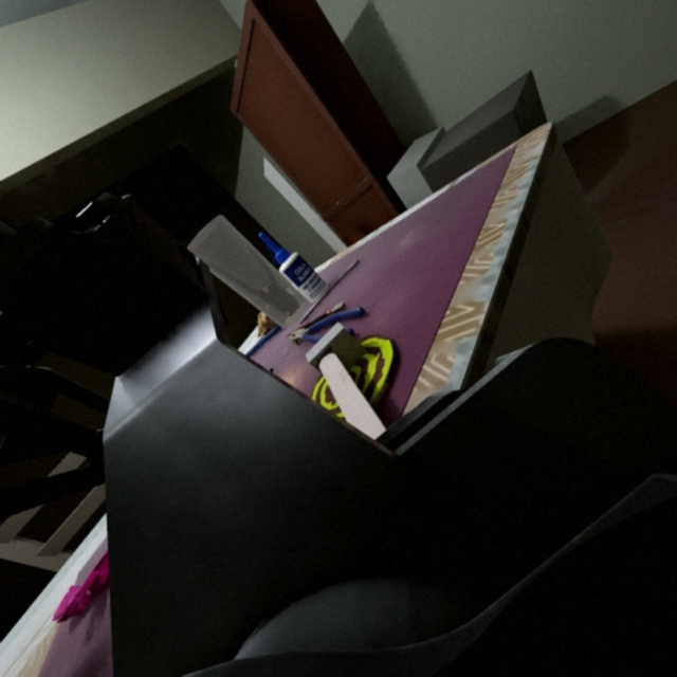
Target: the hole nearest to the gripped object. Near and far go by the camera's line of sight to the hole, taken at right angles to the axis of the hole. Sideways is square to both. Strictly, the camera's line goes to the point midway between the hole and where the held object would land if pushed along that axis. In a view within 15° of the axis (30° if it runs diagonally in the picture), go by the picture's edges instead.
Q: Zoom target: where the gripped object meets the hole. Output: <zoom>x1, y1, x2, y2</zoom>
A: <zoom>260, 310, 370, 420</zoom>
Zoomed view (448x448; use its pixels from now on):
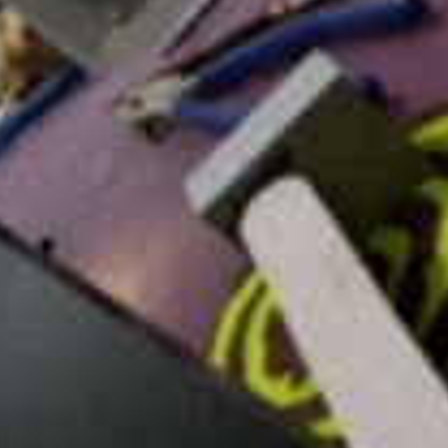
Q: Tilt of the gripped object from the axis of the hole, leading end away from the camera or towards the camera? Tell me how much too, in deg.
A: towards, 7.2°
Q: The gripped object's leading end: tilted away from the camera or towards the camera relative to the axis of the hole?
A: towards
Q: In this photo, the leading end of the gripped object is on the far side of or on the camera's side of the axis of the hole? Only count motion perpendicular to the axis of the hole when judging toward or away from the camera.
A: far side
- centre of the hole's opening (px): (262, 183)
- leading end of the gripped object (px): (267, 195)
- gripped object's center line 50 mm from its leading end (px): (337, 313)
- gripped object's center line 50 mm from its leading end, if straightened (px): (323, 291)
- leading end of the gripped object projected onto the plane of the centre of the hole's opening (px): (265, 191)
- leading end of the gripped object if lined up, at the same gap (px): (264, 187)
